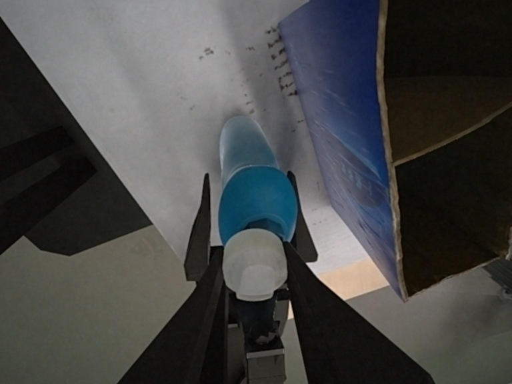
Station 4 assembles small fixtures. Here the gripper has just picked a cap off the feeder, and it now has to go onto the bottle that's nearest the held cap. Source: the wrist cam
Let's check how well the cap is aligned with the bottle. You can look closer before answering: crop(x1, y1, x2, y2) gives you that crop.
crop(200, 190, 310, 300)
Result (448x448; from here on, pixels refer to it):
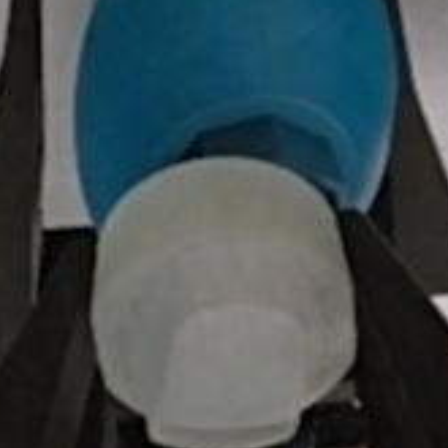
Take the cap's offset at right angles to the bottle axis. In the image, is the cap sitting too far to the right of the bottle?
No
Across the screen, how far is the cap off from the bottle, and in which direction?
6.2 mm to the left
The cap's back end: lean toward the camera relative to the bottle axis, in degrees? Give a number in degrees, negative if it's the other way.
-0.2
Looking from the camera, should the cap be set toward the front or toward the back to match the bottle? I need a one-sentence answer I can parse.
It should be set toward the back.
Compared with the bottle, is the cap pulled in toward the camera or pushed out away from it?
Pulled in
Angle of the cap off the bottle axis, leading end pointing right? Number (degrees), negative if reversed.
3.7
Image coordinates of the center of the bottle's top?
(264, 237)
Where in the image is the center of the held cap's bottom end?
(220, 255)
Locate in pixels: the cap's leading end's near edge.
(199, 160)
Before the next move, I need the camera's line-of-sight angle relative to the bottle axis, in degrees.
42.8°
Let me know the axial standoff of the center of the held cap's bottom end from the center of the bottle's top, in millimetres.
4.2 mm
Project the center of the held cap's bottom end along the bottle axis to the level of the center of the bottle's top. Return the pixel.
(216, 233)
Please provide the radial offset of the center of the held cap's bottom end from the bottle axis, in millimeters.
6.7 mm
